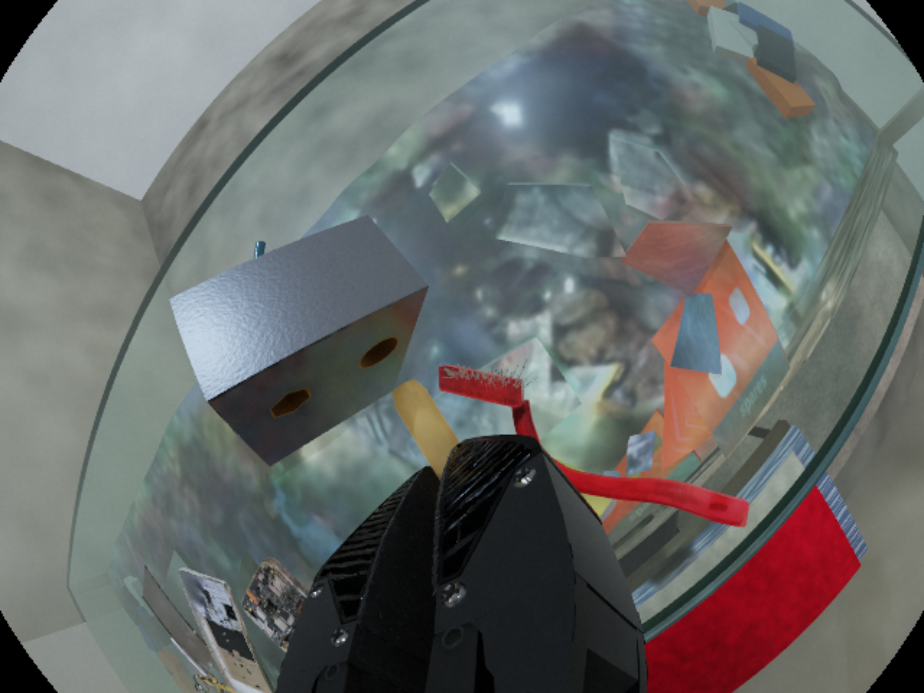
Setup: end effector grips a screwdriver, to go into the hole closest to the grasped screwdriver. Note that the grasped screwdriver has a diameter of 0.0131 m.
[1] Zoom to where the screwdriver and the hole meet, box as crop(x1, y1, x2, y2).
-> crop(350, 300, 540, 490)
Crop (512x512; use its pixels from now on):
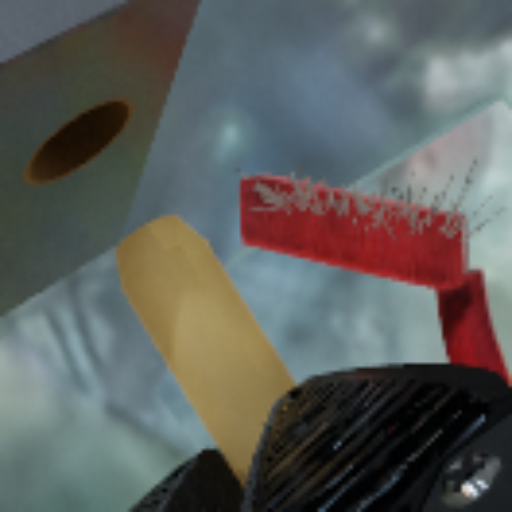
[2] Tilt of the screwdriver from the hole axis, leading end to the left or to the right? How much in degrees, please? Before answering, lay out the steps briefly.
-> Leading end at [147, 236]
20 mm back along its center line: [223, 362]
If it were straight, that would be at [236, 354]
The difference has a component of 14.7 px to the left
At about 7.6 px/mm, that's 14.7 / 7.6 = 1.9 mm
Its rear end leans asin(1.9 / 20) = 5° that way, so its leading end points to the right
Answer: right, 5 deg
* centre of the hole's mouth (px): [79, 142]
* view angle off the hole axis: 70 deg
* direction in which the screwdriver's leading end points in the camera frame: [-0.54, -0.78, 0.32]
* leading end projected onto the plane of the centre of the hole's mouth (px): [78, 143]
